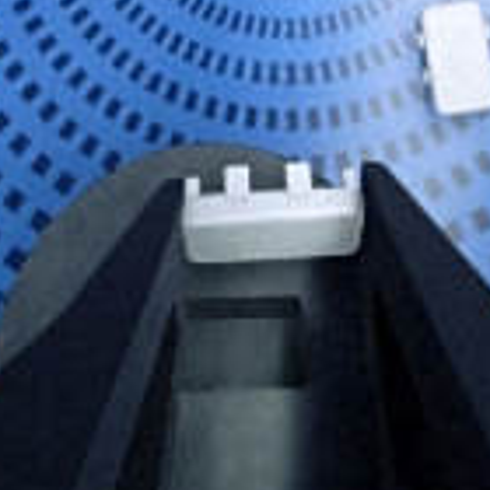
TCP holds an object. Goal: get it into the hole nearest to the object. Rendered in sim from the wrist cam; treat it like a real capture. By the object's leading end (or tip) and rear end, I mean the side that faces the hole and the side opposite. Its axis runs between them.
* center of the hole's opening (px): (203, 342)
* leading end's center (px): (272, 238)
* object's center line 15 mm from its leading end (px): (272, 190)
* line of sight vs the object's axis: 22°
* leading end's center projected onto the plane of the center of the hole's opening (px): (271, 245)
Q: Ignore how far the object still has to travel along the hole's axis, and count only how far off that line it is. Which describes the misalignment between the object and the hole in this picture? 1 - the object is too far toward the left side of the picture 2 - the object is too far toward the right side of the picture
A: 2
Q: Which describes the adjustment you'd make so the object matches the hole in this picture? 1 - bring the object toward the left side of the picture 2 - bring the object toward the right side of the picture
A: 1
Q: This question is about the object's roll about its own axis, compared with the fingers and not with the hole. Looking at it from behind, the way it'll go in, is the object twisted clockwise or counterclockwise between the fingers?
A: counterclockwise
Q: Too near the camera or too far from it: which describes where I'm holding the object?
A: Too far from it.
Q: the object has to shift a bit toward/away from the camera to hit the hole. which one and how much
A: toward, 11.6 mm
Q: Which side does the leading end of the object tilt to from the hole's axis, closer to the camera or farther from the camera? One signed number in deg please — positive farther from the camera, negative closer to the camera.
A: -1
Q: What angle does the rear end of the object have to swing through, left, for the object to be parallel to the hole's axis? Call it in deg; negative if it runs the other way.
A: 0
